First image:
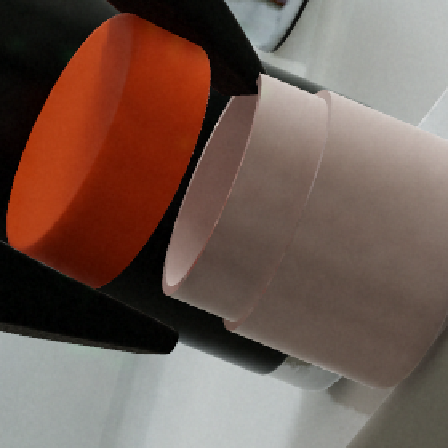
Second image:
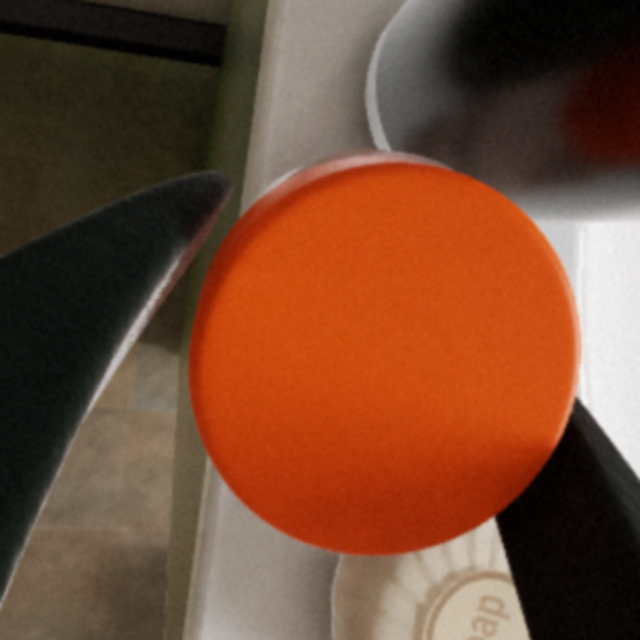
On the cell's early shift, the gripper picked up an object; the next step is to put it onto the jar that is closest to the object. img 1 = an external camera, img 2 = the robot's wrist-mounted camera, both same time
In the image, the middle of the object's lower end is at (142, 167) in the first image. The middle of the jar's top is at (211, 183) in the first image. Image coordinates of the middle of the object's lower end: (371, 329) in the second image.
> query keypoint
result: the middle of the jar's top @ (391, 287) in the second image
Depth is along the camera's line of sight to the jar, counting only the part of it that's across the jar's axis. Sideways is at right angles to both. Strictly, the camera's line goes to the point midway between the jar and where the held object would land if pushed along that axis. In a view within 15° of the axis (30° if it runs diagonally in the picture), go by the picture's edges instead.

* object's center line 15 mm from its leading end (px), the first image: (79, 137)
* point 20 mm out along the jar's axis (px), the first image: (123, 147)
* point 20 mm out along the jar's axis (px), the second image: (428, 299)
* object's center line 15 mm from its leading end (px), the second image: (392, 361)
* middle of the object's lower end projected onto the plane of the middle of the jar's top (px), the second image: (348, 315)
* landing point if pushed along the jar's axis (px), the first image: (214, 196)
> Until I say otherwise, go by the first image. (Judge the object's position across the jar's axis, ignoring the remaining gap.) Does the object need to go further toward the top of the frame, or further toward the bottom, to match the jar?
Further toward the top
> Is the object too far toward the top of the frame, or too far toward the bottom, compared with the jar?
Too far toward the bottom
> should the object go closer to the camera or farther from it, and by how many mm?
farther from the camera, 9.2 mm
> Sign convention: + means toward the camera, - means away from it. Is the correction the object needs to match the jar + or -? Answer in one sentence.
The correction is -.
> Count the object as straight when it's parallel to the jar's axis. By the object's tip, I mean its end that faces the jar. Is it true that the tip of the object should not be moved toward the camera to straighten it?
No
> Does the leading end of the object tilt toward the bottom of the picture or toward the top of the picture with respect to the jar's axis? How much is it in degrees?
down, 2.8°
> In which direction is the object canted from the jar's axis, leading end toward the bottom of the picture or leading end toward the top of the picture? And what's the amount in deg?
down, 2.8°
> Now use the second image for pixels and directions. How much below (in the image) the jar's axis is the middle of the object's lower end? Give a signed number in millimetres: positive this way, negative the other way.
7.8
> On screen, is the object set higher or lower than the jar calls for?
lower
